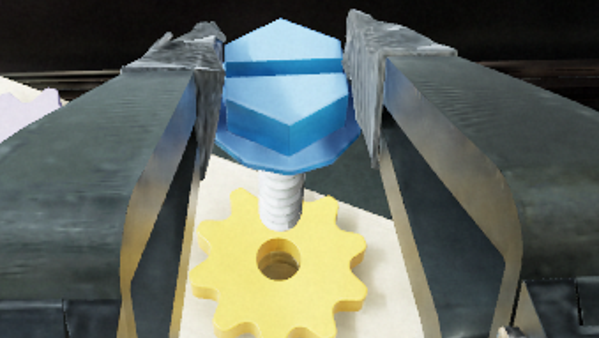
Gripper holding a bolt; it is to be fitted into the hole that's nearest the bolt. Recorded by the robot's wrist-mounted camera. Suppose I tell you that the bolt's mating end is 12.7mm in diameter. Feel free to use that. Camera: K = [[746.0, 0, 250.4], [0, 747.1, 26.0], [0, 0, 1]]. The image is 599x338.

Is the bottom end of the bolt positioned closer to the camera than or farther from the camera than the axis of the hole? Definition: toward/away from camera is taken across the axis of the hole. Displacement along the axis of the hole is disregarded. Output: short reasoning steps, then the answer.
Leading end at [280, 212], hole at [278, 258]
Gap along the axis ≈ 37.4 mm
Pushed straight in, it lands at [278, 272]
Its miss has a component of 13.6 px closer to the camera
Scale that way ≈ 3.23 px/mm
Offset = 13.6 / 3.23 = 4.2 mm
So: Closer
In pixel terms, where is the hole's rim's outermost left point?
[256, 257]
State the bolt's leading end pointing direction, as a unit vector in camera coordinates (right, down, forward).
[0.02, 0.67, 0.74]
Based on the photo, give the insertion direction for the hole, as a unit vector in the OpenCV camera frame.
[0.01, 0.66, 0.75]
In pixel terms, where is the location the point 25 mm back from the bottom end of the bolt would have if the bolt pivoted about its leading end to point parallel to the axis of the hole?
[283, 160]
